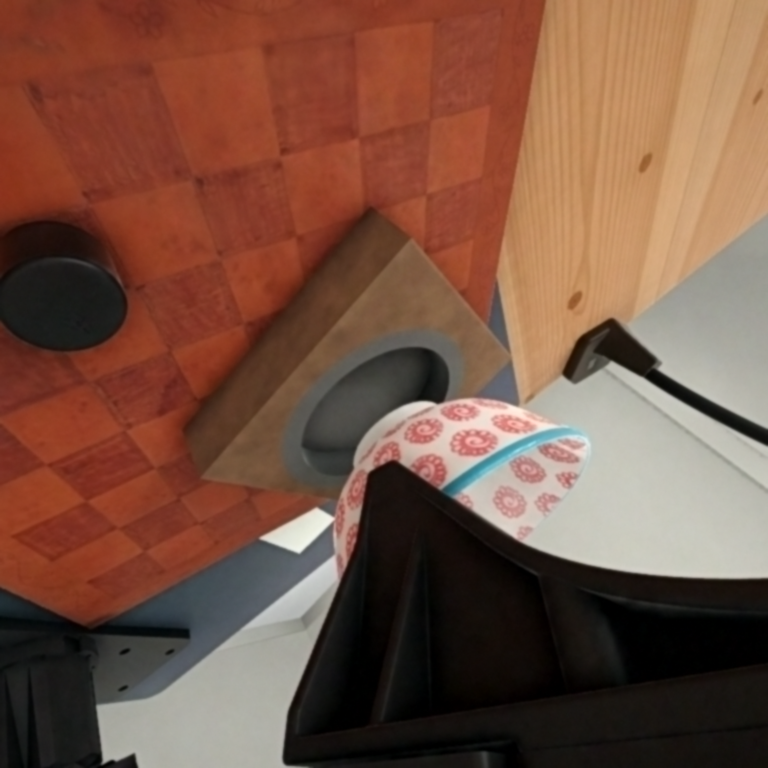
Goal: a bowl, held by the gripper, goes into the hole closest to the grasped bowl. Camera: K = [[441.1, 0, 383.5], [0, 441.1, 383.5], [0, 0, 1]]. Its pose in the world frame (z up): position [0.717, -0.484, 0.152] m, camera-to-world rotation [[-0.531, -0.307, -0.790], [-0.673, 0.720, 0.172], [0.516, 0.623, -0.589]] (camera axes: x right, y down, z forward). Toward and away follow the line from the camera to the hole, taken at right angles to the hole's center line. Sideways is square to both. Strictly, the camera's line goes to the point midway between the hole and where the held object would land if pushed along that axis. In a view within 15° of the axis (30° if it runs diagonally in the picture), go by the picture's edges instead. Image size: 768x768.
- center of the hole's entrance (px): (380, 416)
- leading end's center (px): (398, 439)
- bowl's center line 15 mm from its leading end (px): (416, 462)
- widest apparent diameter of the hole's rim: 171 px
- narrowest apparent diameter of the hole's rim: 94 px
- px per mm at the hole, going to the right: 2.0
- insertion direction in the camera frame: [-0.52, -0.62, 0.59]
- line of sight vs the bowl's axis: 61 degrees
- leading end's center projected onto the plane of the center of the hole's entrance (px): (381, 417)
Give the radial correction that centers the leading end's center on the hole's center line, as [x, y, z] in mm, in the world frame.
[1.4, -0.2, 0.0]
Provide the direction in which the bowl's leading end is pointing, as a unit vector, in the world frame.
[0.00, -0.01, -1.00]
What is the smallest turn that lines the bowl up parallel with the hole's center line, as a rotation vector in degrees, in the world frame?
[0, 0, 0]
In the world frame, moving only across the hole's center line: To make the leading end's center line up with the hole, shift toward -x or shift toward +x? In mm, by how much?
1 mm +x
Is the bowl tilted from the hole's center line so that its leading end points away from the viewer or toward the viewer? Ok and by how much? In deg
0 degrees
